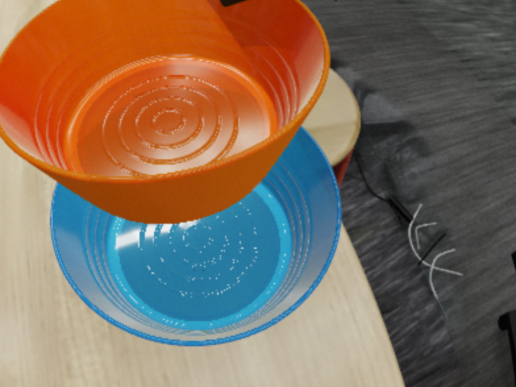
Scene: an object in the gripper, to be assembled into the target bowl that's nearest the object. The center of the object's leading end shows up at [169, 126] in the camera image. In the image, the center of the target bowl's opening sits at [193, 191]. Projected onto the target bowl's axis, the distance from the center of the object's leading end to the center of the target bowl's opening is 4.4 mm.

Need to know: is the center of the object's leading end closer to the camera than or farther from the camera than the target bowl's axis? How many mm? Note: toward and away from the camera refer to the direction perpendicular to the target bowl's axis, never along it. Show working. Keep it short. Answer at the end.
Leading end at [169, 126], target bowl at [193, 191]
Gap along the axis ≈ 4.4 mm
Pushed straight in, it lands at [170, 133]
Its miss has a component of 61.0 px farther from the camera
Scale that way ≈ 1.91 px/mm
Offset = 61.0 / 1.91 = 31.9 mm
So: farther, 31.9 mm
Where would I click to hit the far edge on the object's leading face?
[159, 60]
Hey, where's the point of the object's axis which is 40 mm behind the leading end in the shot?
[154, 54]
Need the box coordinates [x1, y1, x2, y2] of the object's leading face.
[65, 58, 278, 225]
